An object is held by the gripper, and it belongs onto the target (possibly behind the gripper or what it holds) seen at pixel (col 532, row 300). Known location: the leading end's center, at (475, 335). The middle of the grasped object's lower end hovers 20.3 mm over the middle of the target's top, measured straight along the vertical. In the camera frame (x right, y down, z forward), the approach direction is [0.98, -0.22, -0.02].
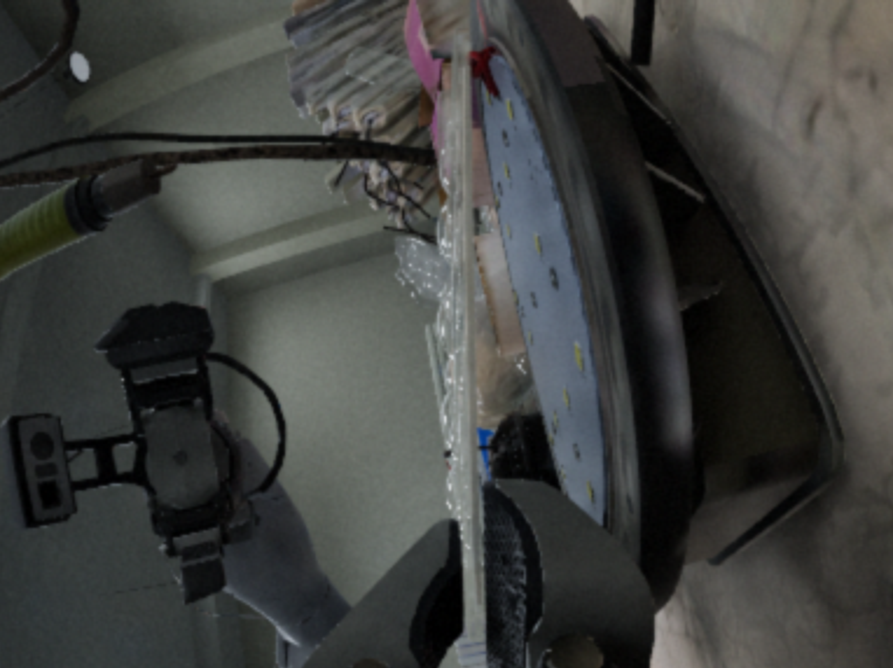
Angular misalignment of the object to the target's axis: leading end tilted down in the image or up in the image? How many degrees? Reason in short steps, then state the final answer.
Leading end at (475, 335)
10 mm back along its center line: (445, 335)
If it were straight, that would be at (446, 341)
The difference has a component of 5.9 px up in the image
At about 2.95 px/mm, that's 5.9 / 2.95 = 2.0 mm
Its tail end leans asin(2.0 / 10) = 12° that way, so its leading end points down in the image
So: Down, 12°
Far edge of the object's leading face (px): (475, 331)
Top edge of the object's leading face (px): (470, 60)
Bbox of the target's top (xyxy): [480, 58, 600, 540]
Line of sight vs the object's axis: 90°
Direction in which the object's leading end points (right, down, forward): [1.00, -0.02, 0.02]
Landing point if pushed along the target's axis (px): (534, 322)
